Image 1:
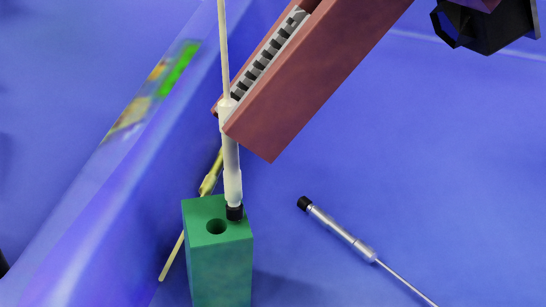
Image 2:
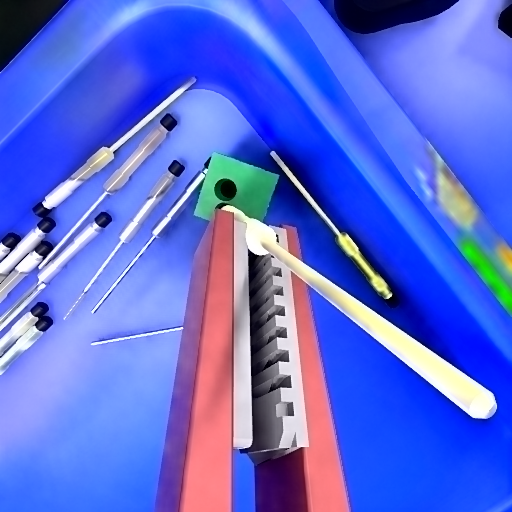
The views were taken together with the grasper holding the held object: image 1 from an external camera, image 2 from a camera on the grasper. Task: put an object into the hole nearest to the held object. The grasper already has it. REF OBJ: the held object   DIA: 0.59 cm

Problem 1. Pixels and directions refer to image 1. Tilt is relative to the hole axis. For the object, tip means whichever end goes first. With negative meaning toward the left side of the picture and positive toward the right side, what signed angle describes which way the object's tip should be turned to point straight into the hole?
-3.3°
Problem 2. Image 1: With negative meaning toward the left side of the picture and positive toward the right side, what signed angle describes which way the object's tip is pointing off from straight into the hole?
+3.3°
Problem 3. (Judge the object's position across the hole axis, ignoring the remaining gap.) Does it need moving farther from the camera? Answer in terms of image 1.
No.
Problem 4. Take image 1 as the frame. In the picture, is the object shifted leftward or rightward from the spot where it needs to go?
It's shifted rightward.
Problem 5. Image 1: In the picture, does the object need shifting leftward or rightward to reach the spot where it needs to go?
It needs shifting leftward.
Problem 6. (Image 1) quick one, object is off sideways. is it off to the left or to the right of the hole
to the right
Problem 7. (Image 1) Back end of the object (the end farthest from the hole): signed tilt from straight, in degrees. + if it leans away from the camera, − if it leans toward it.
13.7°
